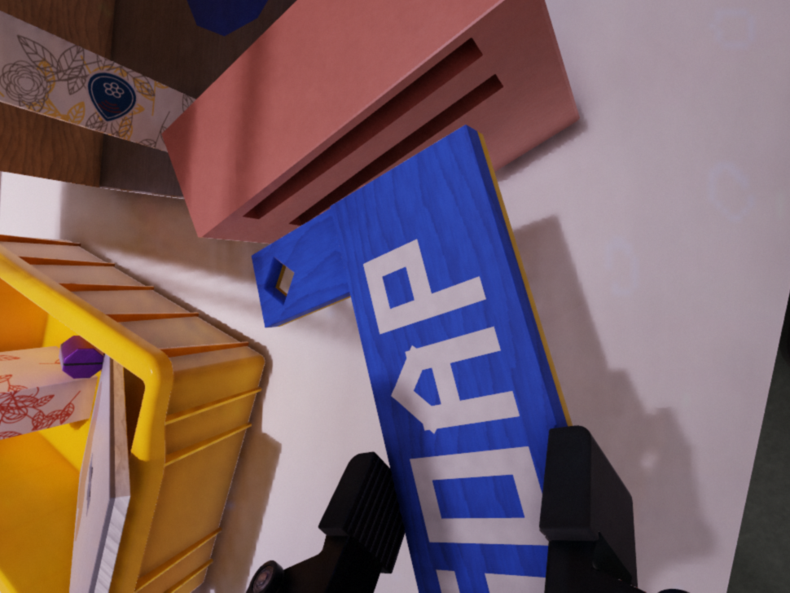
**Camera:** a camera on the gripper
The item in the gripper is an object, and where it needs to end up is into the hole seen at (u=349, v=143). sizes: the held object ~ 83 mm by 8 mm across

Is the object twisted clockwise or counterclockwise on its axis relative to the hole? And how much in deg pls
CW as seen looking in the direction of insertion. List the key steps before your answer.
Across its leading end, its midline runs from (259, 255) to (473, 129)
Matched to the hole, that would run from (241, 253) to (485, 138)
So it's rolled about 9° counterclockwise
Final answer: Counterclockwise, 9°

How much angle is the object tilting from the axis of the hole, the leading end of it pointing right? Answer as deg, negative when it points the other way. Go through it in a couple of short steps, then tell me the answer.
Leading end at (346, 204)
50 mm back along its center line: (389, 386)
If it were straight, that would be at (420, 375)
The difference has a component of 32.9 px left
At about 3.98 px/mm, that's 32.9 / 3.98 = 8.3 mm
Its tail end leans asin(8.3 / 50) = 10° that way, so its leading end points right
Final answer: 10
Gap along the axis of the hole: 16.9 mm
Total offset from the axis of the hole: 7.7 mm
